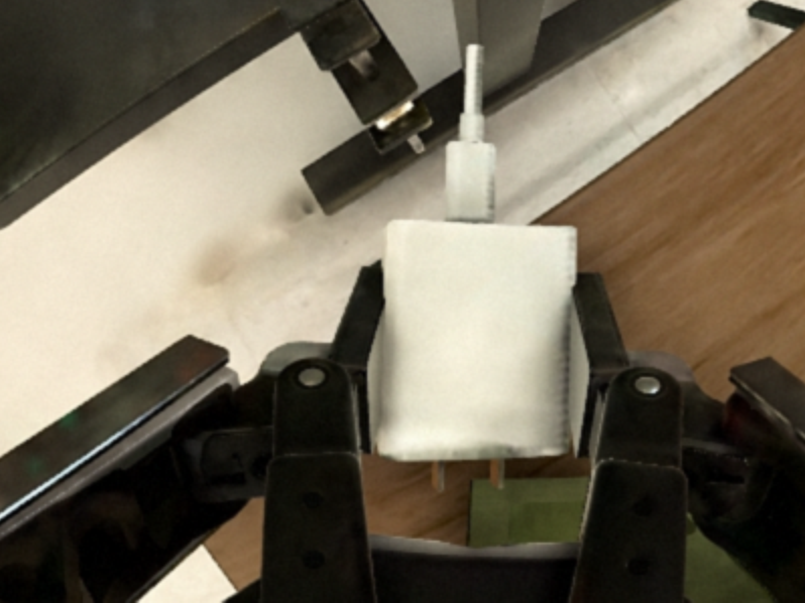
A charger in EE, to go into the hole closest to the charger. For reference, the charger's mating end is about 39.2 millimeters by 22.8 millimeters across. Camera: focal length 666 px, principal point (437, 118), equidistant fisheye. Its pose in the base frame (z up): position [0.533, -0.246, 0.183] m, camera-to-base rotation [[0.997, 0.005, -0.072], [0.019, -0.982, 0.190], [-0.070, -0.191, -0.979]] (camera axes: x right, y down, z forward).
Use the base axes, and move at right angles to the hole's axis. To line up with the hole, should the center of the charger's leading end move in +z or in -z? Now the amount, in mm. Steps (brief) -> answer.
Move right ≈ 29.3 mm, along [1.00, 0.01, 0.08]
Move away from the camera ≈ 15.5 mm, along [0.08, 0.00, -1.00]
z: 29.3 × 0.08 + 15.5 × -1.0 = -13.2 mm
=> -z, 13.2 mm
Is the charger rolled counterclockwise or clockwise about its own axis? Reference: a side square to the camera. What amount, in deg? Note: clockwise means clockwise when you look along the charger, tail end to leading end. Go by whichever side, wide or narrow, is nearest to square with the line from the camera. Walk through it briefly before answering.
Across its leading end, its midline runs from (434, 488) to (499, 485)
Square to the camera, that would run from (433, 485) to (501, 487)
So it's rolled about 15° counterclockwise
=> counterclockwise, 15°
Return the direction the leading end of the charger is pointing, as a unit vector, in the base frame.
[-0.01, -1.00, 0.07]
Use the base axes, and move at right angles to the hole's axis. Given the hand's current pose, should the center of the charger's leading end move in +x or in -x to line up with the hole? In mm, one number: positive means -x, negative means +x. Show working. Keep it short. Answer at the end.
Move right ≈ 29.3 mm, along [1.00, 0.01, 0.08]
Move away from the camera ≈ 15.5 mm, along [0.08, 0.00, -1.00]
x: 29.3 × 1.0 + 15.5 × 0.08 = 30.5 mm
=> -30.5
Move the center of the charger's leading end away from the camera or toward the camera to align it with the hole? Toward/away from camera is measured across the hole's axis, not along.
away
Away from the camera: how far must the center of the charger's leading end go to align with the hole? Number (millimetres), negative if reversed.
+15.5
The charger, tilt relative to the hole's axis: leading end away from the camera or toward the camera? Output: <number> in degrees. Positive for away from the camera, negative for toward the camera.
-4
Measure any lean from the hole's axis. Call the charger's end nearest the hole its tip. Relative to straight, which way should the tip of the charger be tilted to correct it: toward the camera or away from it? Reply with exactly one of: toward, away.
away
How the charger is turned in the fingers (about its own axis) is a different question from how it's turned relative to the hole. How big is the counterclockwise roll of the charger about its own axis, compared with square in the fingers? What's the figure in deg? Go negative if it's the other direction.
+14
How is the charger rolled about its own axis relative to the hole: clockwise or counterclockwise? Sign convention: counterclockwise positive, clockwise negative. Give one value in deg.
+15
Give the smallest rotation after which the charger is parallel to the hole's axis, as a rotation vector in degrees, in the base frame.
[4, 0, 1]
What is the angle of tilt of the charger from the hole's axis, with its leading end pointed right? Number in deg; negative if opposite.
-1
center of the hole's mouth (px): (598, 519)
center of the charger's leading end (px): (467, 487)
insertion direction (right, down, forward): [-0.01, 0.98, -0.19]
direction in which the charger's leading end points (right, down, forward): [-0.03, 0.96, -0.26]
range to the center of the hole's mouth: 16.7 cm
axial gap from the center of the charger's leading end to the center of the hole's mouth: 14.3 mm
